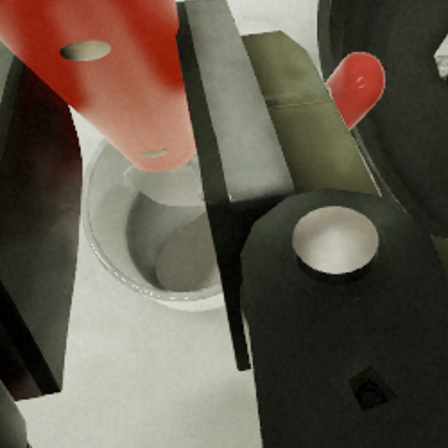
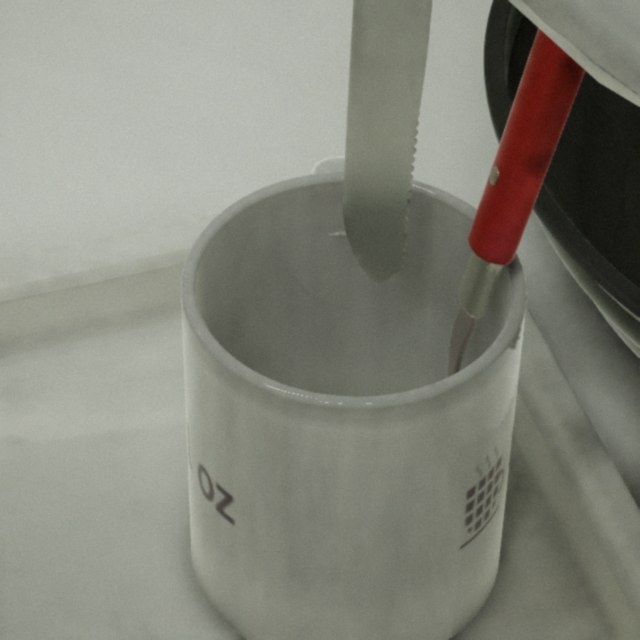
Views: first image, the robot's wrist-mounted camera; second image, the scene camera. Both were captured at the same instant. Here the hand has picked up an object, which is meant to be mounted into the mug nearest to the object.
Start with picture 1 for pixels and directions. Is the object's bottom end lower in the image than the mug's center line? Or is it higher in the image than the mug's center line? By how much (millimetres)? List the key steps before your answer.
Lower end at (193, 204), mug at (180, 195)
Gap along the axis ≈ 2.5 mm
Pushed straight in, it lands at (193, 206)
Its miss has a component of 10.5 px down in the image
Scale that way ≈ 2.48 px/mm
Offset = 10.5 / 2.48 = 4.2 mm
Answer: lower, 4.2 mm
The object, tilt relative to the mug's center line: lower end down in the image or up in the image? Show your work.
Lower end at (193, 204)
50 mm back along its center line: (183, 188)
If it were straight, that would be at (182, 173)
The difference has a component of 15.1 px down in the image
At about 3.08 px/mm, that's 15.1 / 3.08 = 4.9 mm
Its rear end leans asin(4.9 / 50) = 6° that way, so its lower end points up in the image
Answer: up
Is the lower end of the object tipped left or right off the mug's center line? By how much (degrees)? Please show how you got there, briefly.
Lower end at (193, 204)
50 mm back along its center line: (183, 188)
If it were straight, that would be at (182, 173)
The difference has a component of 0.4 px right
At about 3.15 px/mm, that's 0.4 / 3.15 = 0.1 mm
Its rear end leans asin(0.1 / 50) = 0° that way
Answer: 0 deg
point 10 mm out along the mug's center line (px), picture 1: (178, 190)
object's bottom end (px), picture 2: (380, 282)
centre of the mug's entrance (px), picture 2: (354, 281)
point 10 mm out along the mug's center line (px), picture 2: (355, 249)
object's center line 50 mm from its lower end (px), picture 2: (392, 129)
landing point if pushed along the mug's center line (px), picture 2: (379, 290)
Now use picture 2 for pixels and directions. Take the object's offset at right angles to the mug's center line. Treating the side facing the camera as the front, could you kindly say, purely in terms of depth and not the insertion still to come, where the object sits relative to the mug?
In front of it
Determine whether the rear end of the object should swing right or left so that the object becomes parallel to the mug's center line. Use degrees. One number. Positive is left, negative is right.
2
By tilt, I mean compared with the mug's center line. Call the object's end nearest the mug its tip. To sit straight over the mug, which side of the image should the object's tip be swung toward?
Right
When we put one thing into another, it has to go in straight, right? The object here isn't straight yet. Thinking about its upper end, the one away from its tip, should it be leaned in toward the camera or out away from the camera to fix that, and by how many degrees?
Out away from the camera, 5 degrees.
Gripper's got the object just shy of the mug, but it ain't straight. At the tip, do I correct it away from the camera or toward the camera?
Toward
